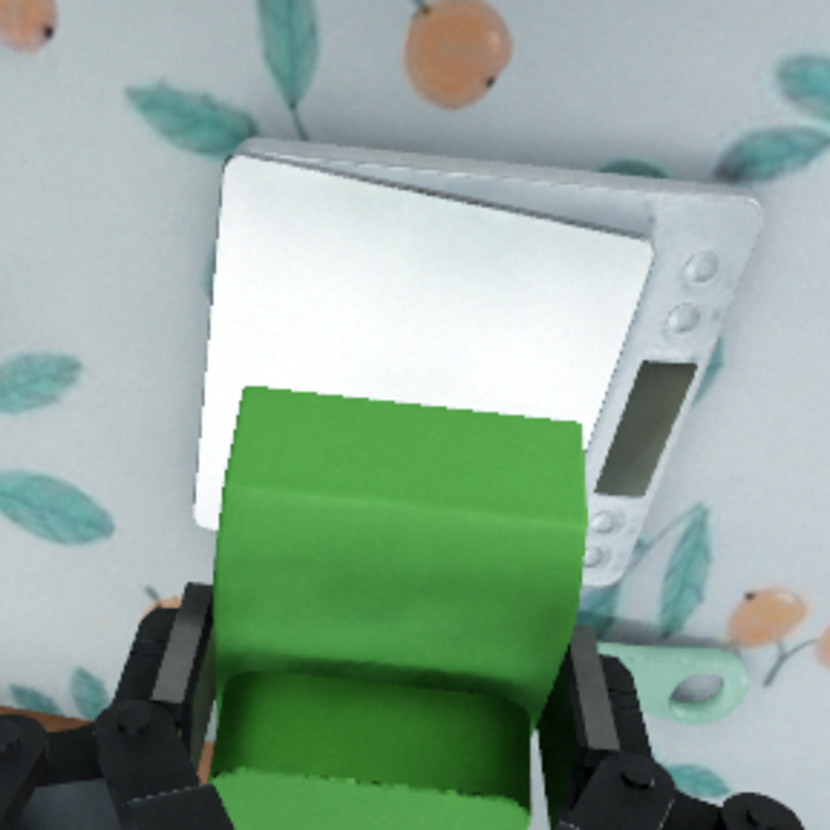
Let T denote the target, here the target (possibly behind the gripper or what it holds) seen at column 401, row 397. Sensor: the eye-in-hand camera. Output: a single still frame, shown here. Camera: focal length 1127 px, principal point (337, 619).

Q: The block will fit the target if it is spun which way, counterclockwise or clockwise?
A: clockwise
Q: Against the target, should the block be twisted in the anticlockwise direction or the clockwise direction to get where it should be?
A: clockwise
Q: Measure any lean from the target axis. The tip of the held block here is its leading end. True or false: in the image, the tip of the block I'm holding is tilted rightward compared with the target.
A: True
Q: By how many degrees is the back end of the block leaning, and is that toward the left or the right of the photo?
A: 1.8°, toward the left.
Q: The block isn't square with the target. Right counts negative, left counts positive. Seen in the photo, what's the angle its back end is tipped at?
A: 1.8°
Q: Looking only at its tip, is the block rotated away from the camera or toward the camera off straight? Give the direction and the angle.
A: Toward the camera, 12.2°
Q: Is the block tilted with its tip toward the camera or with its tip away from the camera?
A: It's tilted 12.2° with its tip toward the camera.
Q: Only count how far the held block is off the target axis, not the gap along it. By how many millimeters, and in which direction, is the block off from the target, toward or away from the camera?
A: 4.7 mm toward the camera
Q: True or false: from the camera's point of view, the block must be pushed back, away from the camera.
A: True
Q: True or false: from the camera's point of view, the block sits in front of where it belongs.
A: True
